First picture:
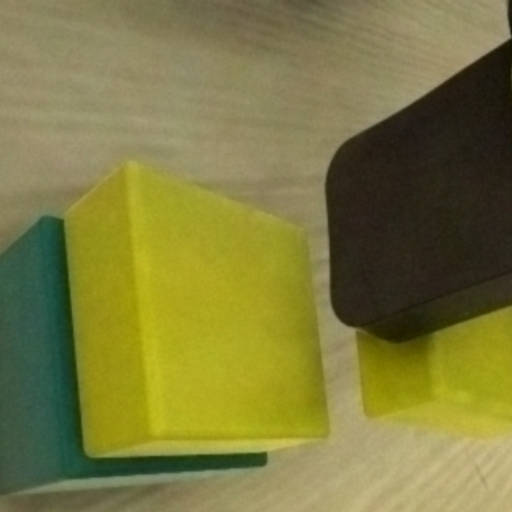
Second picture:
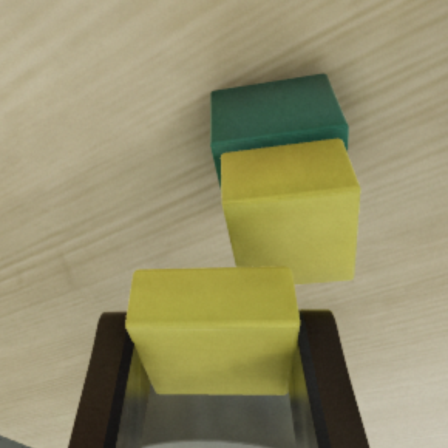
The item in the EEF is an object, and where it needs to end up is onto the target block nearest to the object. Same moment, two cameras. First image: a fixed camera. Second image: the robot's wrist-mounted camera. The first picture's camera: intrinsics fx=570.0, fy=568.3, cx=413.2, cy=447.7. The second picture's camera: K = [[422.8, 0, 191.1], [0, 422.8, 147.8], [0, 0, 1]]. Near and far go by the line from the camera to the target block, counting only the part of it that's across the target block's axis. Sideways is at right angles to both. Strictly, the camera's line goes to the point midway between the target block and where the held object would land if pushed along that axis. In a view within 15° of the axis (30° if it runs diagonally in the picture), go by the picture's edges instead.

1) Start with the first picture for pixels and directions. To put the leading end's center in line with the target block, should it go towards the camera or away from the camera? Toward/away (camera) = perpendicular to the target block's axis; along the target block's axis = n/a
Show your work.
The first picture: leading end at (416, 320), target block at (244, 315)
The second picture: leading end at (216, 308), target block at (293, 246)
Let g be the gap along the axis, d the offset away from the first picture's camera, and s the offset downward in the first picture
s ≈ 8.5 mm
In the first picture it looks 20.7 mm out along the axis: 0.68 g + 0.73 d - 0.06 s = 20.7
In the second picture it looks -17.3 mm across the axis (right is positive): -0.94 d - 0.33 s = -17.3
Solving: g = 14.6 mm, d = 15.4 mm
So: Towards

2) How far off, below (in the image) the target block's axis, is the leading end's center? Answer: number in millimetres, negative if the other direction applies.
8.5

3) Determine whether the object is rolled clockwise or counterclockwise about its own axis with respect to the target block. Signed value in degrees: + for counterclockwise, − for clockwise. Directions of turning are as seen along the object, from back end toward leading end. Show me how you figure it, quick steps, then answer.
Across its leading end, its midline runs from (403, 216) to (429, 432)
Matched to the target block, that would run from (396, 211) to (436, 433)
So it's rolled about 6° clockwise
So: -6

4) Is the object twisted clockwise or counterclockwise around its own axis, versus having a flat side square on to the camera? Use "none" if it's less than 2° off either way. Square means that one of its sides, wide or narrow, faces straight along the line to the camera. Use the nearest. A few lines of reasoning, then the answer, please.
Across its leading end, its midline runs from (403, 216) to (429, 432)
Square to the camera, that would run from (371, 205) to (456, 426)
So it's rolled about 27° clockwise
So: Clockwise

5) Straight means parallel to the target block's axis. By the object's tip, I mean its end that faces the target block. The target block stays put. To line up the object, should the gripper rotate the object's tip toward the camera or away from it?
Rotate the tip 2° away from the camera.

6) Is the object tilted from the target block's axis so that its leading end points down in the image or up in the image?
Down

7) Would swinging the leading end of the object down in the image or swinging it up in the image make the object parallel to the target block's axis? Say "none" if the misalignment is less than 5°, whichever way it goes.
none

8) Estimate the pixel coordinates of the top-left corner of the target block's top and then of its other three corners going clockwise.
(125, 152), (310, 226), (335, 438), (152, 440)

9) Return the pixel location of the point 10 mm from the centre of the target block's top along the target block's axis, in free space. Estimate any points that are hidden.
(297, 292)

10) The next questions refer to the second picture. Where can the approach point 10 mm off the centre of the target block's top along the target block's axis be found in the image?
(301, 286)

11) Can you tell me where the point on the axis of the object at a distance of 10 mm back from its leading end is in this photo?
(216, 360)

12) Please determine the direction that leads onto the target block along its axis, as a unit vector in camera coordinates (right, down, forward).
[0.04, -0.64, 0.77]

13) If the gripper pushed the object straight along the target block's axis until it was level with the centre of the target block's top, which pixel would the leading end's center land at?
(215, 248)

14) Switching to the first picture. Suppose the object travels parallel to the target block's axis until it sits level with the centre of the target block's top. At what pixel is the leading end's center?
(339, 346)
